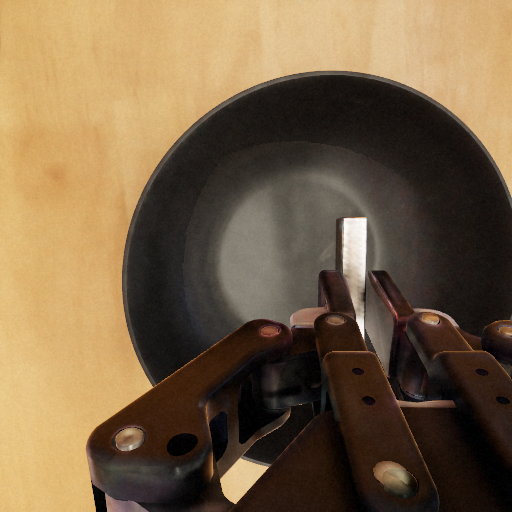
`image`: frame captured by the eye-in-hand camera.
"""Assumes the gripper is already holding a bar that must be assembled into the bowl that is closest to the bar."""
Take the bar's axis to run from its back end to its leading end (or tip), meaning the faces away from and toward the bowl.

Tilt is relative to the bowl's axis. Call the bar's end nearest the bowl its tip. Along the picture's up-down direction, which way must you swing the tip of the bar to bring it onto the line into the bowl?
Upward
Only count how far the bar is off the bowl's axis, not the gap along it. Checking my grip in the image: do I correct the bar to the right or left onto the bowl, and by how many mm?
Left, 1.3 mm
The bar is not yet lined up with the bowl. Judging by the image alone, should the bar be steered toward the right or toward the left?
Toward the left
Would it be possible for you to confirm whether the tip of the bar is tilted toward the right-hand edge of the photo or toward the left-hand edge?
It is tilted toward the right-hand edge.
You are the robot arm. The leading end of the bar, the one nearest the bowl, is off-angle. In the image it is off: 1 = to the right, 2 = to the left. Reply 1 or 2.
1
